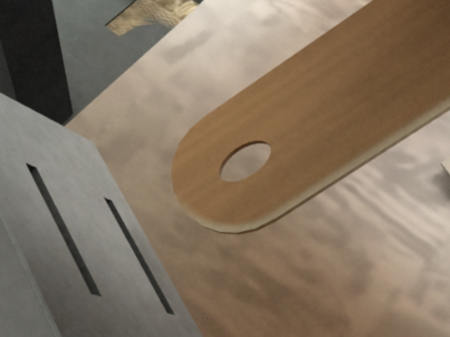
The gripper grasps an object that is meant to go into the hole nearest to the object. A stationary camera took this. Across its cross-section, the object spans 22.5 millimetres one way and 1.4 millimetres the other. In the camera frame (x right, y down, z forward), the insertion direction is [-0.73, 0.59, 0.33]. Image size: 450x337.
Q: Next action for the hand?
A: Tilt the object's tail end 2 degrees up in the image and 6 degrees toward the camera, pivoting on its leading end. Shift the object 2 mm down in the image and 2 mm toward the camera. Then push it straight in.
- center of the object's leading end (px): [181, 205]
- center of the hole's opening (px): [138, 254]
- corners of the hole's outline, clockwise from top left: [103, 196], [111, 200], [175, 315], [167, 313]
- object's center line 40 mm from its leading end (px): [389, 66]
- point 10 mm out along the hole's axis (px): [184, 220]
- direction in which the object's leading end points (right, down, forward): [-0.79, 0.57, 0.23]
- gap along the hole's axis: 11 mm
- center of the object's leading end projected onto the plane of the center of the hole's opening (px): [132, 241]
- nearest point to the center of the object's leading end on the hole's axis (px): [187, 218]
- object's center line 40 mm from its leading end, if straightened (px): [385, 57]
